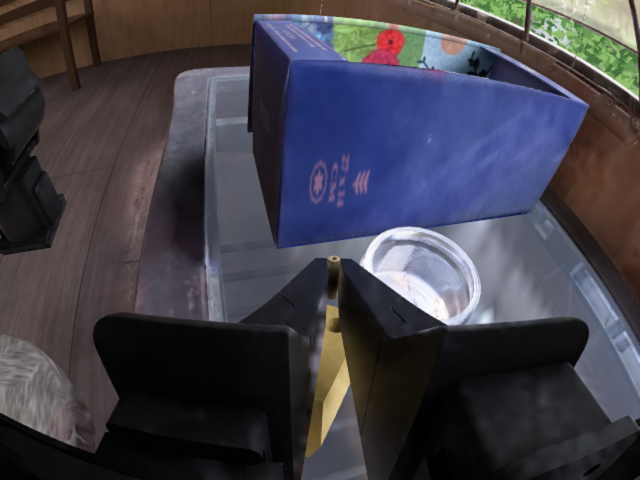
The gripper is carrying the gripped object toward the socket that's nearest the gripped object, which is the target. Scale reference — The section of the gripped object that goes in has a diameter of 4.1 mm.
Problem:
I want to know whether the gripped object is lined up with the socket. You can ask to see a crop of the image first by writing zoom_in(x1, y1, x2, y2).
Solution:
zoom_in(250, 210, 420, 380)
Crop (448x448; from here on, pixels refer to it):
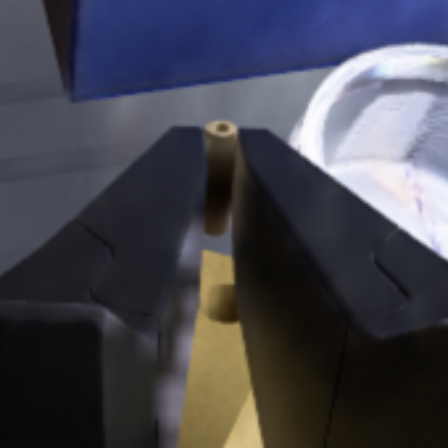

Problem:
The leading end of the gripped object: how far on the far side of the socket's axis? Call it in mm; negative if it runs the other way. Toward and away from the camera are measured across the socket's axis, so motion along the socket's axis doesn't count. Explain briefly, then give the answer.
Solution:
Leading end at (214, 228), socket at (227, 303)
Gap along the axis ≈ 18.2 mm
Pushed straight in, it lands at (209, 328)
Its miss has a component of 25.8 px to the near side
Scale that way ≈ 4.48 px/mm
Offset = 25.8 / 4.48 = 5.8 mm
=> -5.8

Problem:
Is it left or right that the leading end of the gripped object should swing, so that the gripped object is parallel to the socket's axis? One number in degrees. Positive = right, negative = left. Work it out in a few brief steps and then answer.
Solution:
Leading end at (214, 228)
10 mm back along its center line: (218, 165)
If it were straight, that would be at (217, 164)
The difference has a component of 1.2 px right
At about 7.89 px/mm, that's 1.2 / 7.89 = 0.2 mm
Its back end leans asin(0.2 / 10) = 1° that way, so its leading end points left
=> +1

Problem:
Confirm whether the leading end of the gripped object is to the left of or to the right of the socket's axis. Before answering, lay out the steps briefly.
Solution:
Leading end at (214, 228), socket at (227, 303)
Gap along the axis ≈ 18.2 mm
Pushed straight in, it lands at (209, 328)
Its miss has a component of 16.9 px left
Scale that way ≈ 6.78 px/mm
Offset = 16.9 / 6.78 = 2.5 mm
=> Left
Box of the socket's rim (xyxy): [197, 284, 257, 323]
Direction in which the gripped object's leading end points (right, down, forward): [-0.04, 0.89, 0.46]
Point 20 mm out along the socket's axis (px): (234, 193)
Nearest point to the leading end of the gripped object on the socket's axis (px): (234, 204)
